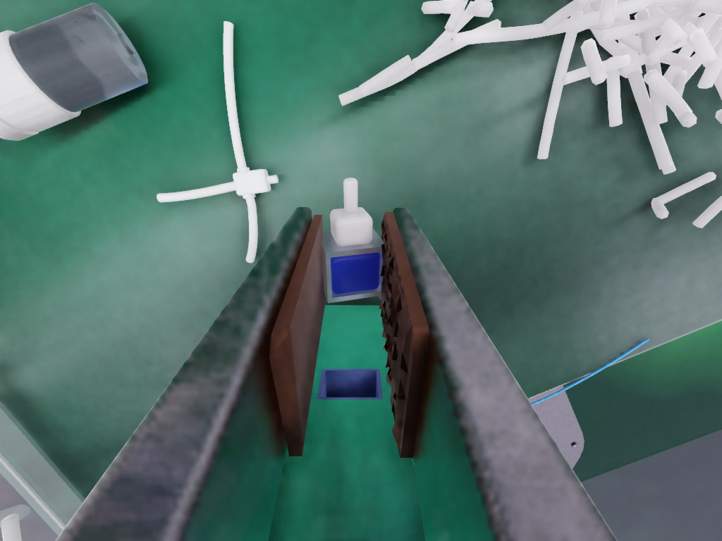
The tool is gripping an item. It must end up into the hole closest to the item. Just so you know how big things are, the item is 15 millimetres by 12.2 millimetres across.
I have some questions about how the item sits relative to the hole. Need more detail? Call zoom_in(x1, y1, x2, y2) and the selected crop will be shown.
zoom_in(190, 70, 530, 410)
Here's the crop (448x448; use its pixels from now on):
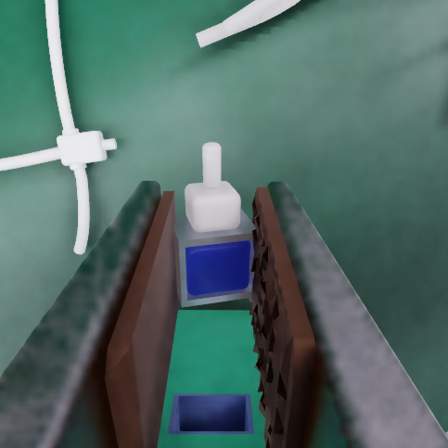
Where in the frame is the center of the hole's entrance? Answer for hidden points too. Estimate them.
(211, 412)
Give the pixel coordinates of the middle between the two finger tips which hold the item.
(213, 246)
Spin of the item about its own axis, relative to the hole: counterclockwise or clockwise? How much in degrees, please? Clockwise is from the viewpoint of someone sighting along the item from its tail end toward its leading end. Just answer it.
Counterclockwise, 15.0 degrees
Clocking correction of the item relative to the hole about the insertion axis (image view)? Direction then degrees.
CW 15.0 deg
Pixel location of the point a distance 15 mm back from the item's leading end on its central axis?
(212, 218)
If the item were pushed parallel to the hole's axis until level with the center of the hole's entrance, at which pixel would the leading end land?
(213, 407)
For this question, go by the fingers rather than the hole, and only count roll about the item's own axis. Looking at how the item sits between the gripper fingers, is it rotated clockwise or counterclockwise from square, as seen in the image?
Counterclockwise
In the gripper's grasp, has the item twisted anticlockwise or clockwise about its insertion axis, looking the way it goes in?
Anticlockwise
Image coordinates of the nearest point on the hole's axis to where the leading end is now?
(211, 289)
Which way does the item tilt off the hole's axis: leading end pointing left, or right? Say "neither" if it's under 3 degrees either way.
neither
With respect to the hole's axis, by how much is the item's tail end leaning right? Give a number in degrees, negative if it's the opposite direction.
-0.3
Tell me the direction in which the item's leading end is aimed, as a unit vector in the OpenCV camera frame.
[-0.01, 0.88, 0.48]
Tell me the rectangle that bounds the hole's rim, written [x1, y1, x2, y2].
[172, 395, 248, 431]
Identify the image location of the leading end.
(212, 286)
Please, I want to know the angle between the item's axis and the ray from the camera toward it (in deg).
58.2 degrees
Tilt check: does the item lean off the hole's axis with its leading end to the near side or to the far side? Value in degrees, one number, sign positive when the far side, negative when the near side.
+12.8
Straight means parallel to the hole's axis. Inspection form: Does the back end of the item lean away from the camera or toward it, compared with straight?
The back end leans 12.8° toward the camera.
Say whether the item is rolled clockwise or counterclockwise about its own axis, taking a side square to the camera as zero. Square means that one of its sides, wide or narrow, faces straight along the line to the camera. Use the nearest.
Counterclockwise
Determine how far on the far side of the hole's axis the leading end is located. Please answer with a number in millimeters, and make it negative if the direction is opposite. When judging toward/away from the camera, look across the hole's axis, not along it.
+1.8
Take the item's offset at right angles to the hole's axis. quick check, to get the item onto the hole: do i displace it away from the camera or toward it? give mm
toward the camera, 1.8 mm
